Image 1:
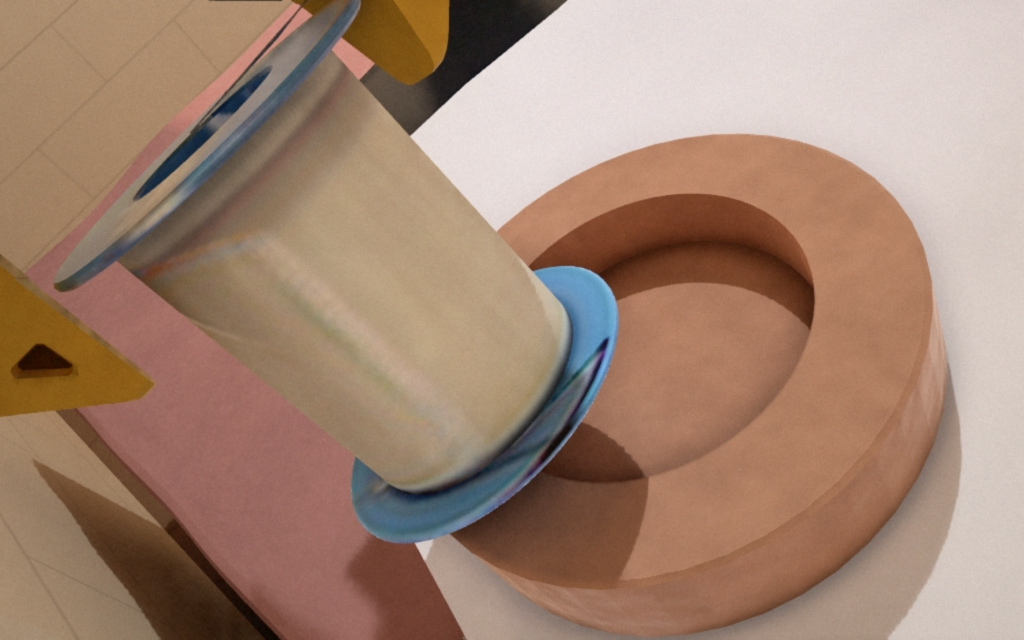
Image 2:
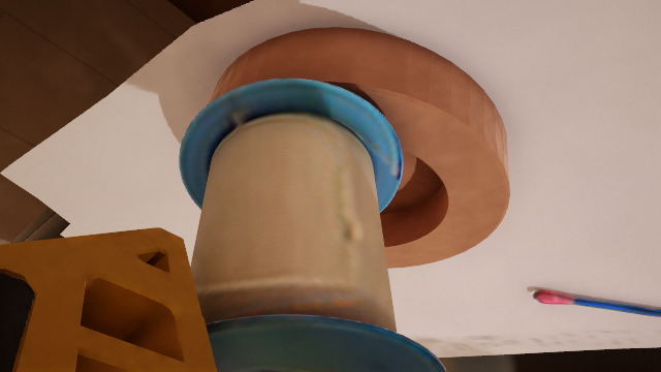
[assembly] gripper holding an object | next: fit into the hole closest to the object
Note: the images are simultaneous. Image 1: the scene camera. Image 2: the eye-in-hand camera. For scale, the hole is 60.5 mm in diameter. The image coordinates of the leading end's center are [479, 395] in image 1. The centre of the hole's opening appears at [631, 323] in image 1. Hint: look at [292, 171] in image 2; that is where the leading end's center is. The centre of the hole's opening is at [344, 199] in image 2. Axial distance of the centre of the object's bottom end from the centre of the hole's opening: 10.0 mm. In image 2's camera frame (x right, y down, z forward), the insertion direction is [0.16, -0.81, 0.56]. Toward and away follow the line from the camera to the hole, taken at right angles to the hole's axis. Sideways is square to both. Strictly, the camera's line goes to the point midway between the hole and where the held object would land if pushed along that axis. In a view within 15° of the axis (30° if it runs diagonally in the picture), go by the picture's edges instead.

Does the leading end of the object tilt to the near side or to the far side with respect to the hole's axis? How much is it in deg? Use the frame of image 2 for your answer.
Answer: Far side, 12.2°

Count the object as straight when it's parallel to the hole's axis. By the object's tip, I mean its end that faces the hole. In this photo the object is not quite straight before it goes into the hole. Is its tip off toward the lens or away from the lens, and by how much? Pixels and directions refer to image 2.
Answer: Away from the lens, 12.2°

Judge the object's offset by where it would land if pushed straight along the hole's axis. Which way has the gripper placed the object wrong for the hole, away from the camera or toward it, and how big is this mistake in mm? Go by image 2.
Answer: Toward the camera, 23.0 mm.

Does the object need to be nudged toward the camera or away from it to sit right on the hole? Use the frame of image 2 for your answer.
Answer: Away from it
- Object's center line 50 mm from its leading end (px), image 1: [246, 173]
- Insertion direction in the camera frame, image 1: [0.46, 0.59, 0.66]
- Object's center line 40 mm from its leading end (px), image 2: [289, 313]
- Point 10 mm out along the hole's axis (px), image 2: [339, 227]
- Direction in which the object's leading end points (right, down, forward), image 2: [-0.04, -0.70, 0.71]
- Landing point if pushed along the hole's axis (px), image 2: [300, 141]
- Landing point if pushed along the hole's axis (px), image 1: [507, 426]

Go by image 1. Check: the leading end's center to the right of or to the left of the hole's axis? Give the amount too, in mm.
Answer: Left, 27.6 mm

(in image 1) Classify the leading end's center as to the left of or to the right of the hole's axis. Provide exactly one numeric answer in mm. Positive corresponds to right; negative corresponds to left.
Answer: -27.6
